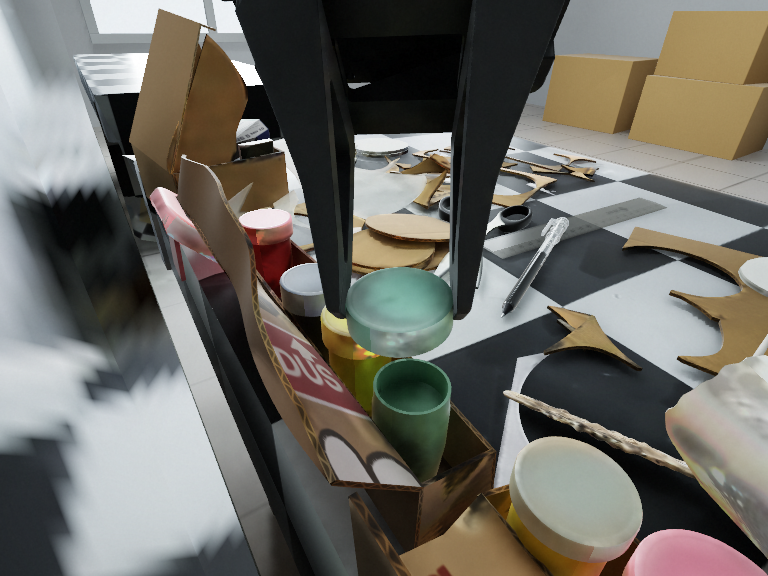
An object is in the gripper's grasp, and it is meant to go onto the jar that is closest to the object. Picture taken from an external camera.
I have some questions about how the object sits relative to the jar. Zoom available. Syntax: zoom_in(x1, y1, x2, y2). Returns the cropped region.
zoom_in(290, 260, 510, 480)
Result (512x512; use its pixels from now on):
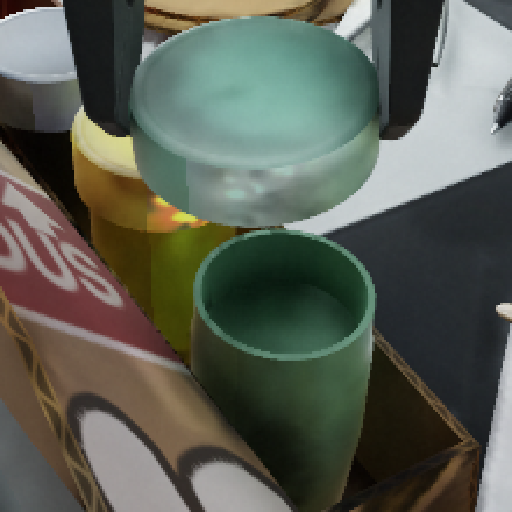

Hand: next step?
Tilt the object's upper end 3° right and 4° farther from the camera, pivoting on its bottom. Move the object 0.005 m right. Then push it straight on.
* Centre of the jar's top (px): x=284, y=289
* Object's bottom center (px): x=255, y=141
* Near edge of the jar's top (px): x=281, y=360
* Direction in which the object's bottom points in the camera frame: [0.05, 0.81, 0.59]
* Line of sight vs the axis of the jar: 45°
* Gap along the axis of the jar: 0.026 m
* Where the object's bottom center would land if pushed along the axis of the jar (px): x=249, y=291
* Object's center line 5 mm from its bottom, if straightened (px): x=257, y=108
